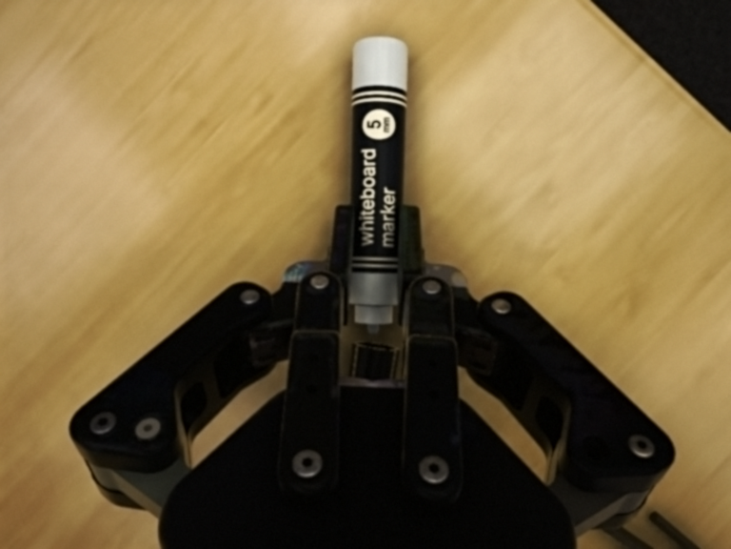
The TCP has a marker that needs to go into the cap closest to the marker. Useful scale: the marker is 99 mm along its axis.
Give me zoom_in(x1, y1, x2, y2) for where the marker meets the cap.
zoom_in(290, 210, 480, 400)
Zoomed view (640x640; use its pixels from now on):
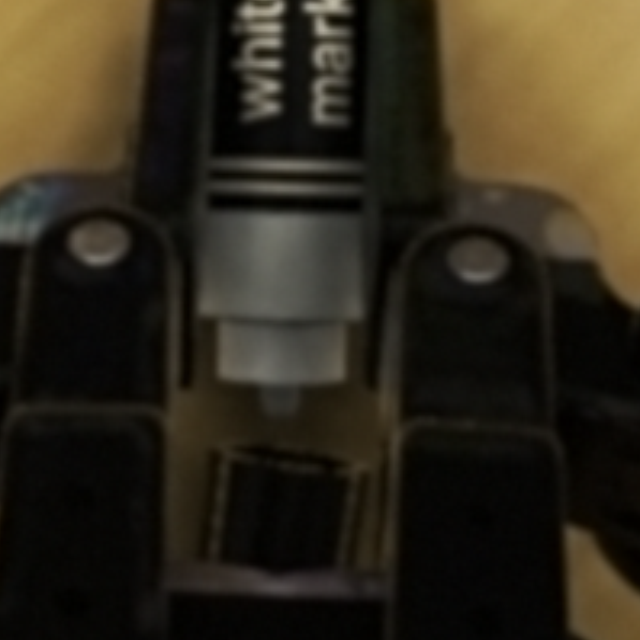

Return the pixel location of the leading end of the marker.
[279, 418]

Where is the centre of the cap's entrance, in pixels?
[290, 456]

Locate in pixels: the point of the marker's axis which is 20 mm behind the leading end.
[285, 224]

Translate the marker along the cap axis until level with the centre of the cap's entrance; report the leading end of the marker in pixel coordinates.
[275, 452]

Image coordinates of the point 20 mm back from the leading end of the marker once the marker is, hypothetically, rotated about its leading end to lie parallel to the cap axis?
[307, 226]

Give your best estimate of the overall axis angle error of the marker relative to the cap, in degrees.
7°
